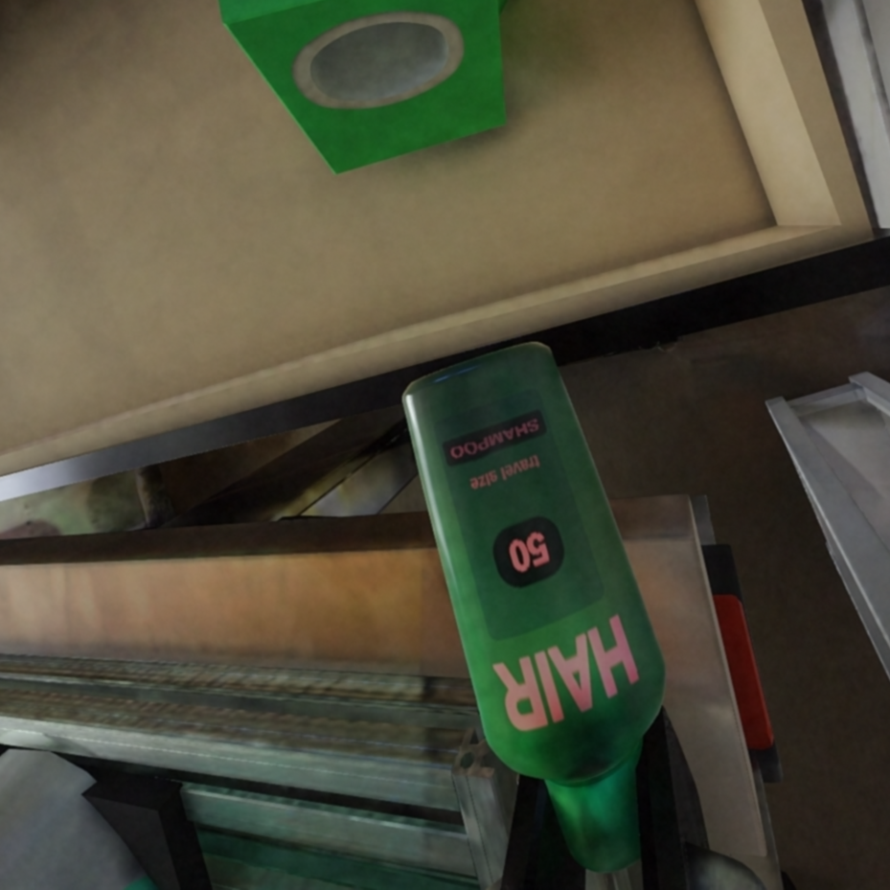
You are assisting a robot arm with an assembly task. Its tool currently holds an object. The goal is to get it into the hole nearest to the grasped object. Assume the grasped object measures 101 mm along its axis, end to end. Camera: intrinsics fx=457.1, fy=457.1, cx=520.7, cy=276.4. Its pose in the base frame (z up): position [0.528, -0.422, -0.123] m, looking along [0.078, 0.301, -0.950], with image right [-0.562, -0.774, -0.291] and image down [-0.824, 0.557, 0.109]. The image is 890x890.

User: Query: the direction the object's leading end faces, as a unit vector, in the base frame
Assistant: [0.95, -0.19, -0.24]
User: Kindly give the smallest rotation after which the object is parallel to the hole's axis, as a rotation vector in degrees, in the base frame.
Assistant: [1, 3, 2]
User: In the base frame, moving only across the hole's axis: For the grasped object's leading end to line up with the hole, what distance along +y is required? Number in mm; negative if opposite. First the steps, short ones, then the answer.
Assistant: Move right ≈ 0.0 mm, along [-0.28, -0.85, -0.45]
Move farther from the camera ≈ -3.0 mm, along [-0.18, 0.51, -0.84]
y: 0.0 × -0.85 + -3.0 × 0.51 = -1.5 mm
=> -1.5
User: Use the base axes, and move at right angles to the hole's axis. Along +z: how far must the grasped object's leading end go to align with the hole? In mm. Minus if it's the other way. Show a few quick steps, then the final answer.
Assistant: Move right ≈ 0.0 mm, along [-0.28, -0.85, -0.45]
Move farther from the camera ≈ -3.0 mm, along [-0.18, 0.51, -0.84]
z: 0.0 × -0.45 + -3.0 × -0.84 = 2.5 mm
=> +2.5
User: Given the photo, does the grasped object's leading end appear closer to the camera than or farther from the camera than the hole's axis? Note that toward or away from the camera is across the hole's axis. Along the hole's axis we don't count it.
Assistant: Farther
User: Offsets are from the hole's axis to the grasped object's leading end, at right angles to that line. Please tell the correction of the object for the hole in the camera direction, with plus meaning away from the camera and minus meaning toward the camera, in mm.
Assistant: -3.0 mm
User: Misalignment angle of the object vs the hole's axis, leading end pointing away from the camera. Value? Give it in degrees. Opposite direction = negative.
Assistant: -4
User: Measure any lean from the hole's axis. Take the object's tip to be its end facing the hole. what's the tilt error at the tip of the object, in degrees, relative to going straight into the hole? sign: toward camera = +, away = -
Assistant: +4°
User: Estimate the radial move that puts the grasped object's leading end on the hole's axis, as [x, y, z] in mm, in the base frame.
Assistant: [0.5, -1.6, 2.5]
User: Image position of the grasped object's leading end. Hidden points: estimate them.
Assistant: [474, 362]
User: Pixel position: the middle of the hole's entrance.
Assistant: [381, 64]
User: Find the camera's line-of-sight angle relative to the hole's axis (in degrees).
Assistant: 44°
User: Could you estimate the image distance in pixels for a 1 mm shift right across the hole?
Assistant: 3.1
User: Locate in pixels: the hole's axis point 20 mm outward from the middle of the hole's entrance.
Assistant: [396, 112]
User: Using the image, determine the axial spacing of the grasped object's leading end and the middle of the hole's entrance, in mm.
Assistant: 102.0 mm
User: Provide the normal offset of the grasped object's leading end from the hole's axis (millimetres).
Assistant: 3.0 mm
